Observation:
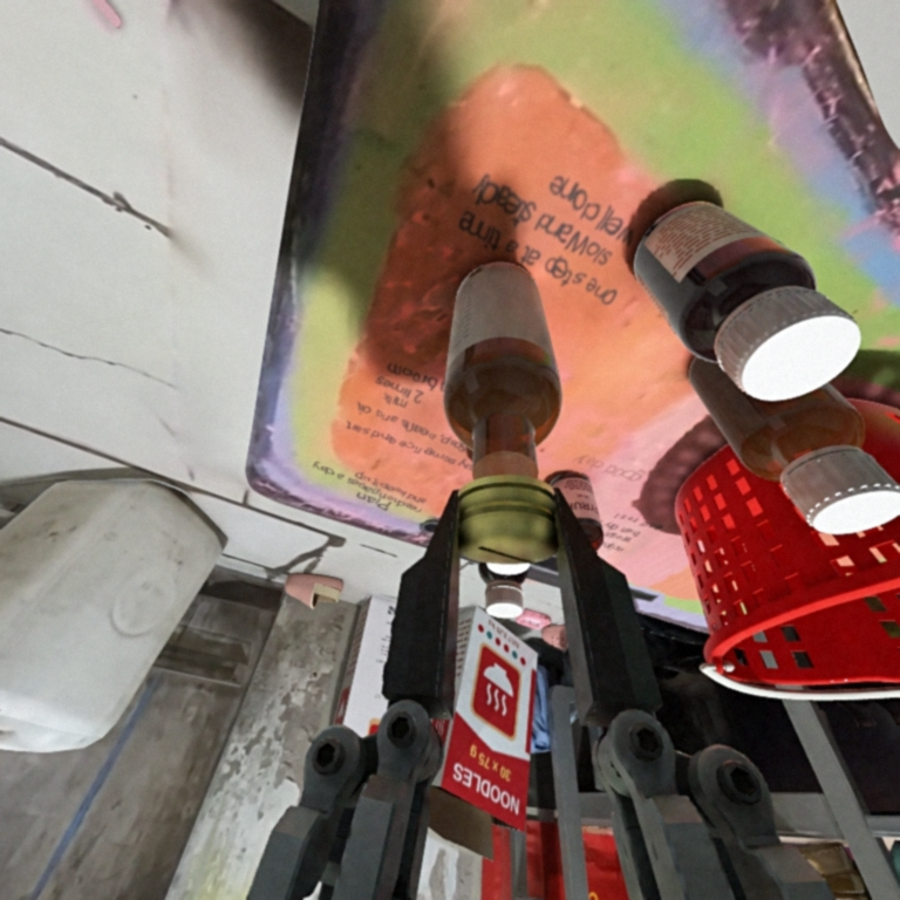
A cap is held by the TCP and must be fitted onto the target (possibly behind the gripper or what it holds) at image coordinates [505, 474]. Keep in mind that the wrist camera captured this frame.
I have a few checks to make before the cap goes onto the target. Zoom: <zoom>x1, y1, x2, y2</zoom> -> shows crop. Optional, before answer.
<zoom>430, 390, 620, 580</zoom>
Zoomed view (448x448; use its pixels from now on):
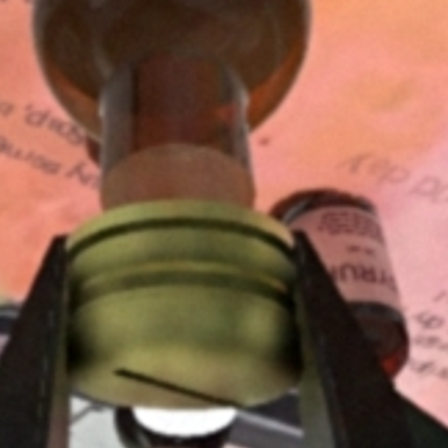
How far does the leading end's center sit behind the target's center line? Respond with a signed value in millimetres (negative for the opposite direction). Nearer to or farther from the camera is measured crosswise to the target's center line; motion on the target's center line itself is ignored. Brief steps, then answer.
Leading end at x=177, y=246, target at x=176, y=198
Gap along the axis ≈ 9.9 mm
Pushed straight on, it lands at x=175, y=191
Its miss has a component of 7.6 px toward the viewer
Scale that way ≈ 4.65 px/mm
Offset = 7.6 / 4.65 = 1.6 mm
Answer: -1.6
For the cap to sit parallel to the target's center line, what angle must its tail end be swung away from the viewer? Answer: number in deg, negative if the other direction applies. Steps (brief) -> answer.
If it were straight, the cap would be seen about 52° from end-on
It's seen about 66° from end-on
Its tail end leans 66 - 52 = 14° away from the viewer, so its leading end points toward the viewer
Answer: -14
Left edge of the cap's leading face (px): x=65, y=248
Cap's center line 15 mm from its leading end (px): x=181, y=356
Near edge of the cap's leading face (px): x=174, y=194
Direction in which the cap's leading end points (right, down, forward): [0.04, -0.86, 0.51]
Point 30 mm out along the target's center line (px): x=185, y=388
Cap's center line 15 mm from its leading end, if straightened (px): x=182, y=344
